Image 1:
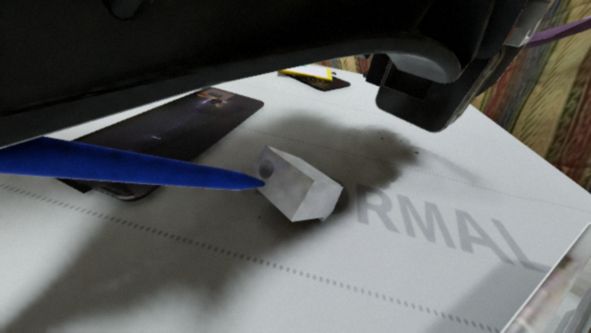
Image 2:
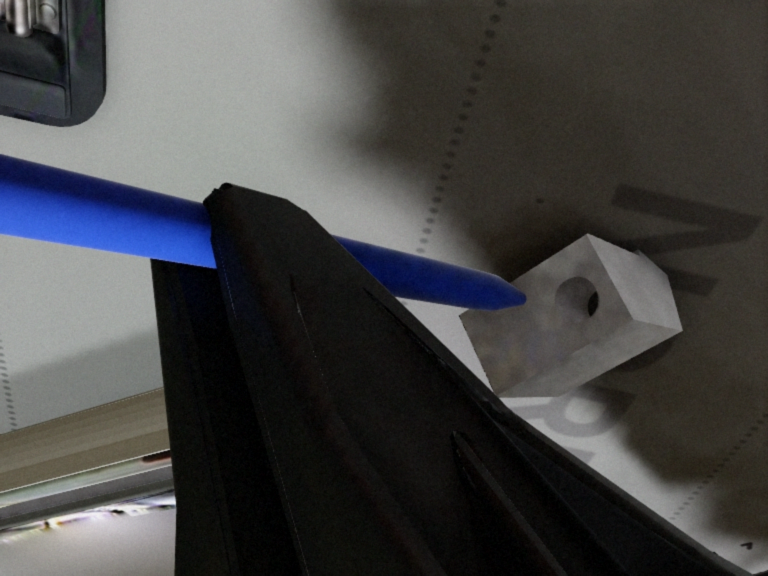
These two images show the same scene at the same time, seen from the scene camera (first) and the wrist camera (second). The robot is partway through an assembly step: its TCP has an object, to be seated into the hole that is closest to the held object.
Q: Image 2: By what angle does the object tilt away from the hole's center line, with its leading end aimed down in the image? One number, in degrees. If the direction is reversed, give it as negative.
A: -0.5

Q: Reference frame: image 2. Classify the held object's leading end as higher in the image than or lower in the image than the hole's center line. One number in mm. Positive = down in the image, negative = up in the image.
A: +2

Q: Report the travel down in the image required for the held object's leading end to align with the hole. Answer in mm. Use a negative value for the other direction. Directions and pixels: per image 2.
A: -2

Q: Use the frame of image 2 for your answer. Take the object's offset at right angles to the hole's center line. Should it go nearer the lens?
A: Yes

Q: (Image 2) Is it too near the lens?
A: No

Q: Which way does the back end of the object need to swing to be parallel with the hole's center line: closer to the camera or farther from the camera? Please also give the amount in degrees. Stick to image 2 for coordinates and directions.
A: 0.1 deg closer
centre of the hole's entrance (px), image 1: x=266, y=169
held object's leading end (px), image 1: x=264, y=184
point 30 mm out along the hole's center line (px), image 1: x=199, y=154
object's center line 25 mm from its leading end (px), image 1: x=205, y=176
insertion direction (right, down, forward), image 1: [0.53, 0.16, 0.83]
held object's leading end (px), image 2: x=523, y=299
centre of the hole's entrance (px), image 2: x=576, y=299
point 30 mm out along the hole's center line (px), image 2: x=497, y=280
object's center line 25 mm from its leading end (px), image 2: x=451, y=285
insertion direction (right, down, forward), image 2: [0.58, 0.11, 0.81]
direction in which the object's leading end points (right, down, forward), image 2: [0.59, 0.10, 0.80]
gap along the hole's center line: 5 mm
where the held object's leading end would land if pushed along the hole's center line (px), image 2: x=535, y=302
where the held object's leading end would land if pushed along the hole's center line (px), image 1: x=272, y=185
